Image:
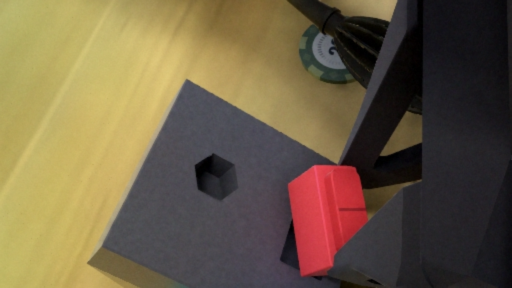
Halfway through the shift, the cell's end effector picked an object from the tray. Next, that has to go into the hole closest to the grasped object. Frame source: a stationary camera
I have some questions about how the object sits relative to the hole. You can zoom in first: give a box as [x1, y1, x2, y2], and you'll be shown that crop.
[230, 108, 410, 288]
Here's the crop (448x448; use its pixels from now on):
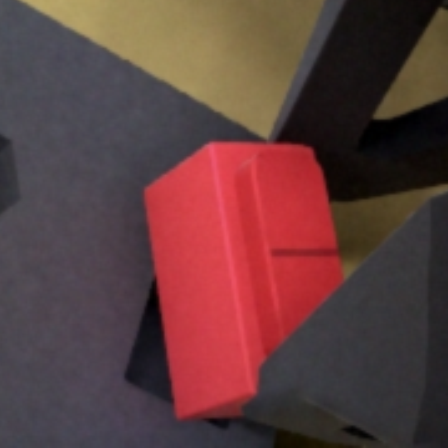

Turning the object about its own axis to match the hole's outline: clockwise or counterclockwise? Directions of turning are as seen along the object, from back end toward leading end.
Clockwise

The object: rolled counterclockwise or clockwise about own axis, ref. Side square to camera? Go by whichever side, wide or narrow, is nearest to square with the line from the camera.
Clockwise

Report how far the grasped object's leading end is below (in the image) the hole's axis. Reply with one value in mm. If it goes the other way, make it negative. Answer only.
0
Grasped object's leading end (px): (209, 299)
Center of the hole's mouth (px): (206, 296)
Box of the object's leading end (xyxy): [142, 187, 278, 421]
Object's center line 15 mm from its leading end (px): (266, 271)
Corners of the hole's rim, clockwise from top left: (186, 171), (280, 223), (227, 431), (122, 379)
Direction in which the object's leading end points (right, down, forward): [-0.38, 0.37, 0.85]
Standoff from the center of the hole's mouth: 2 mm
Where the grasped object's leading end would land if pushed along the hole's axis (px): (202, 302)
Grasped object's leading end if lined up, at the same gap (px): (213, 293)
